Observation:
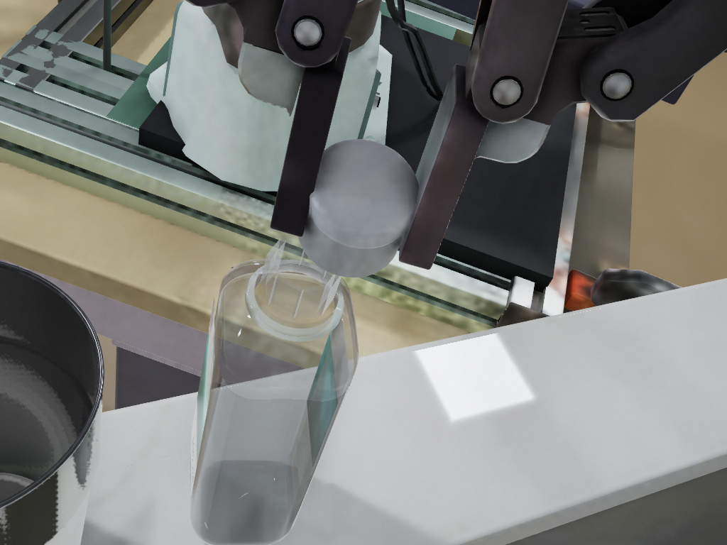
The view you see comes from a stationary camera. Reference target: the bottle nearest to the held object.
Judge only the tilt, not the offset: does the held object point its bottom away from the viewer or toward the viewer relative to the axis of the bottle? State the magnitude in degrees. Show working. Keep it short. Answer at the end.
Bottom at (348, 231)
10 mm back along its center line: (357, 208)
If it were straight, that would be at (359, 199)
The difference has a component of 8.0 px toward the viewer
At about 3.17 px/mm, that's 8.0 / 3.17 = 2.5 mm
Its tail end leans asin(2.5 / 10) = 14° that way, so its bottom points away from the viewer
Answer: Away, 14°
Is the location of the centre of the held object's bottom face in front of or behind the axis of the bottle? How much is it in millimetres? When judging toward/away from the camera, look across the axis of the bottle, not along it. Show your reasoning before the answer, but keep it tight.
Bottom at (348, 231), bottle at (305, 262)
Gap along the axis ≈ 14.1 mm
Pushed straight on, it lands at (335, 272)
Its miss has a component of 1.6 px toward the viewer
Scale that way ≈ 3.13 px/mm
Offset = 1.6 / 3.13 = 0.5 mm
Answer: In front, 0.5 mm
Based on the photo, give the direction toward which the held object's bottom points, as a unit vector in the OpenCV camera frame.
[-0.19, 0.45, 0.87]
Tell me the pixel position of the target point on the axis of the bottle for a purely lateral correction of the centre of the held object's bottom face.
(317, 220)
